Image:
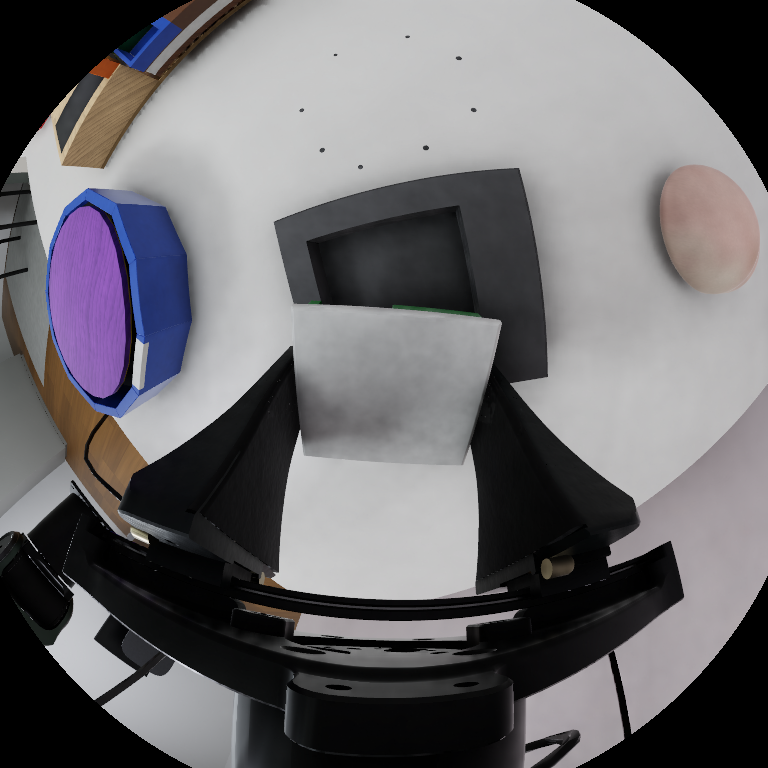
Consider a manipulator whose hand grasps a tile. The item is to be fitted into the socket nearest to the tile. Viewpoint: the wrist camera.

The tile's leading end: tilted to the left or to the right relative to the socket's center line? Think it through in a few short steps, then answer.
Leading end at (390, 366)
20 mm back along its center line: (390, 395)
If it were straight, that would be at (382, 388)
The difference has a component of 7.4 px to the right
At about 3.26 px/mm, that's 7.4 / 3.26 = 2.3 mm
Its back end leans asin(2.3 / 20) = 7° that way, so its leading end points to the left
=> left

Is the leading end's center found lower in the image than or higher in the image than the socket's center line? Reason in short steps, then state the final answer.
Leading end at (390, 366), socket at (393, 280)
Gap along the axis ≈ 8.7 mm
Pushed straight in, it lands at (392, 359)
Its miss has a component of 78.8 px toward the bottom of the picture
Scale that way ≈ 2.58 px/mm
Offset = 78.8 / 2.58 = 30.5 mm
=> lower

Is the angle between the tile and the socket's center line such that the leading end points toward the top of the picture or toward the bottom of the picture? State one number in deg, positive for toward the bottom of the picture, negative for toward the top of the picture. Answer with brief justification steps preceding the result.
Leading end at (390, 366)
20 mm back along its center line: (390, 395)
If it were straight, that would be at (382, 388)
The difference has a component of 6.9 px toward the bottom of the picture
At about 3.0 px/mm, that's 6.9 / 3.0 = 2.3 mm
Its back end leans asin(2.3 / 20) = 7° that way, so its leading end points toward the top of the picture
=> -7

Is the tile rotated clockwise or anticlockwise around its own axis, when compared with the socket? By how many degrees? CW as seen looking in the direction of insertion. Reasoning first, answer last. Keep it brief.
Across its leading end, its midline runs from (312, 361) to (466, 372)
Matched to the socket, that would run from (316, 381) to (467, 351)
So it's rolled about 17° clockwise
=> clockwise, 17°

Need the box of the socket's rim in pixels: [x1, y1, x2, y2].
[306, 205, 482, 354]

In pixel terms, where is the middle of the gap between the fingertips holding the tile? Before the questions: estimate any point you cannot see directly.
(390, 369)

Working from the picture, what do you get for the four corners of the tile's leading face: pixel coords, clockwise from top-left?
(310, 300), (478, 313), (455, 422), (315, 412)

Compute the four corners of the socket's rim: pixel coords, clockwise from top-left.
(306, 241), (459, 205), (482, 329), (335, 354)

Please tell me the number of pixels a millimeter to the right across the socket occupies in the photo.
2.7

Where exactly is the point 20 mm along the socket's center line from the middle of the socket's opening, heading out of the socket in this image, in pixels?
(387, 283)

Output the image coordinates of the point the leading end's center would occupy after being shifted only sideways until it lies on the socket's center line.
(391, 282)
